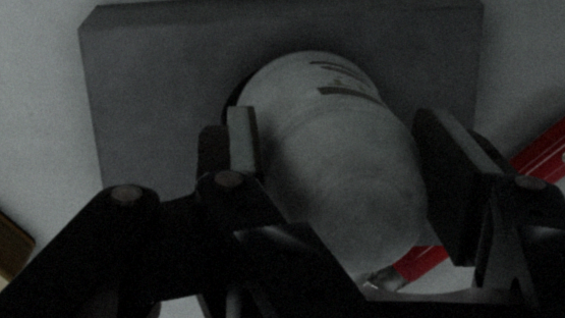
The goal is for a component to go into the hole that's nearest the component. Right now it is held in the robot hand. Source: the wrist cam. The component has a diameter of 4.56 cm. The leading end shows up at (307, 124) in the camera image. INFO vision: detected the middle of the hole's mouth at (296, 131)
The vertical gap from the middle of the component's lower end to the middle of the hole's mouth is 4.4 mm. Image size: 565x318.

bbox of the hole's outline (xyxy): [220, 59, 375, 198]
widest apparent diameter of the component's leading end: 151 px
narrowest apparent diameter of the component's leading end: 142 px
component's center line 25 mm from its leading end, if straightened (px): (314, 163)
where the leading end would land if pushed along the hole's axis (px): (306, 118)
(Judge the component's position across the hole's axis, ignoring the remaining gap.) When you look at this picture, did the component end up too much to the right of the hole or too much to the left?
right
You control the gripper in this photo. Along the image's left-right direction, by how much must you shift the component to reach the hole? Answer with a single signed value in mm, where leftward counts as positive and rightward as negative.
+3.8 mm
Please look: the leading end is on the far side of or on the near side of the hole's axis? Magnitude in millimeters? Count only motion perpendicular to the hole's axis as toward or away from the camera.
4.0 mm to the near side
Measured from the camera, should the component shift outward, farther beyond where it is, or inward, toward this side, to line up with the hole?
Outward
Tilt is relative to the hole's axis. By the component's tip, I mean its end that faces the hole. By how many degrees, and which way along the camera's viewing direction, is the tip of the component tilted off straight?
8° away from the camera
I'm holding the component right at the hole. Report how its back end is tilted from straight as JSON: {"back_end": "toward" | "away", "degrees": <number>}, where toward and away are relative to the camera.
{"back_end": "toward", "degrees": 8}
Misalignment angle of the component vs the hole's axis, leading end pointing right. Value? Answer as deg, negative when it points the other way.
-6
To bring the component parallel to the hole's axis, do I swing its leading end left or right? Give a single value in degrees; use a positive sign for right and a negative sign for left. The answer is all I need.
6
